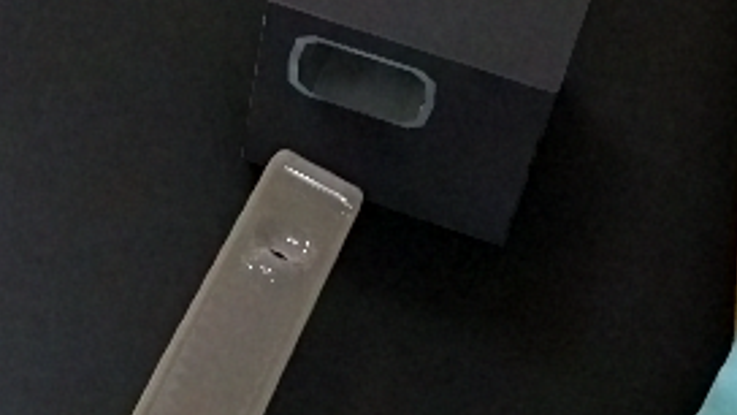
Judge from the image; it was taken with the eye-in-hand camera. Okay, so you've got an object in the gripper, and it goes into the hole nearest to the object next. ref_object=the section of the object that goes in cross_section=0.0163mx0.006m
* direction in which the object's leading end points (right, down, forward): [0.35, -0.62, 0.70]
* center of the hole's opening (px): (360, 82)
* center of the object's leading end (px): (319, 176)
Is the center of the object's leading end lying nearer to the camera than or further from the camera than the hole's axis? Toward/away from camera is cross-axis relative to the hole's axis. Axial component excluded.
further
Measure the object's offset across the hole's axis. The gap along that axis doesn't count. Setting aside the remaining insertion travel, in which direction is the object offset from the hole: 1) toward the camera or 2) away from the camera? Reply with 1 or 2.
2
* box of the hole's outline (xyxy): [297, 42, 424, 121]
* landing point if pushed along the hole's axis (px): (351, 106)
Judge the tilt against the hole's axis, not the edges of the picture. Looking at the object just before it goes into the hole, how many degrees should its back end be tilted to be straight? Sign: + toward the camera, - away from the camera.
-6.0°
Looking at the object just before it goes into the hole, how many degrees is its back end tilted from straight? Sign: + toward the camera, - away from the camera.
+6.0°
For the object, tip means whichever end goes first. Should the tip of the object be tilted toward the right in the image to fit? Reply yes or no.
no
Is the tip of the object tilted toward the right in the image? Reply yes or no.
yes
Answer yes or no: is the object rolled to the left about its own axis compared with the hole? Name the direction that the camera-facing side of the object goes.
no
